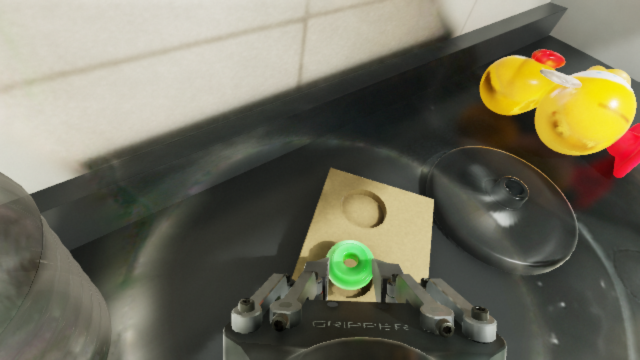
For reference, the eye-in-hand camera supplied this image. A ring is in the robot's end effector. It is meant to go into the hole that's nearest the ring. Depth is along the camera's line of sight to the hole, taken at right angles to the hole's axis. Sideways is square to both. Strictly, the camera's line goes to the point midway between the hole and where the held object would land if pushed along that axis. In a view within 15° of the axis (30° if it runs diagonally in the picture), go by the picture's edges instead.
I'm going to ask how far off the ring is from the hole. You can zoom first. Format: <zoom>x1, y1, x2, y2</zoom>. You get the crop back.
<zoom>270, 220, 400, 350</zoom>
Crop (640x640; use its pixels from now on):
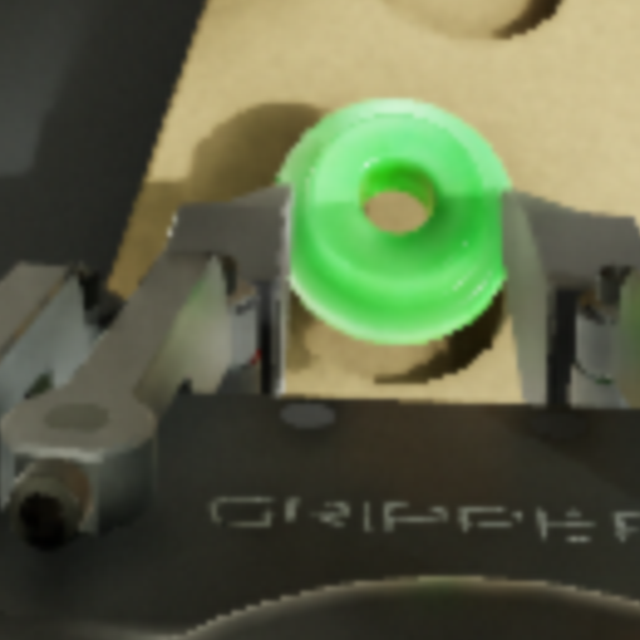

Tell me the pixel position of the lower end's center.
(393, 225)

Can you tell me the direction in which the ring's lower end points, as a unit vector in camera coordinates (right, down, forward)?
[0.04, 0.53, 0.85]

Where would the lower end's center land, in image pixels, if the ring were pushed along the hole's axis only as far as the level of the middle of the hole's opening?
(373, 265)

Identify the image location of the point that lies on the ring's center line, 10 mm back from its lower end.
(395, 201)

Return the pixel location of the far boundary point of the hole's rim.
(437, 148)

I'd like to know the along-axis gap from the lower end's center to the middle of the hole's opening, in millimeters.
13.1 mm

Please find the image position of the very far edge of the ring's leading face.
(440, 123)

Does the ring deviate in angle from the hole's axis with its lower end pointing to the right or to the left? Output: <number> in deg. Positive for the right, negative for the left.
+6

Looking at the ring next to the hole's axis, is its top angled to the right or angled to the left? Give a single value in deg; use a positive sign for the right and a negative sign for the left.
-6

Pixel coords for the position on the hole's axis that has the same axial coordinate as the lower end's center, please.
(406, 211)

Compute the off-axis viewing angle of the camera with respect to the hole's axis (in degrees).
28°

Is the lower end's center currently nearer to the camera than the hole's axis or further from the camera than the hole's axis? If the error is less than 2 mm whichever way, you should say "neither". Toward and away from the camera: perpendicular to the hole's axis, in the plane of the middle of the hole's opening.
Nearer

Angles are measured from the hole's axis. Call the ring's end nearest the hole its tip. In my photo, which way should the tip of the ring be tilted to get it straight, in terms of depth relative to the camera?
Toward the camera

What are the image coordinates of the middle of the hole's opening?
(387, 252)

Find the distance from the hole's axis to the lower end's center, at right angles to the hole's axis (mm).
3.0 mm
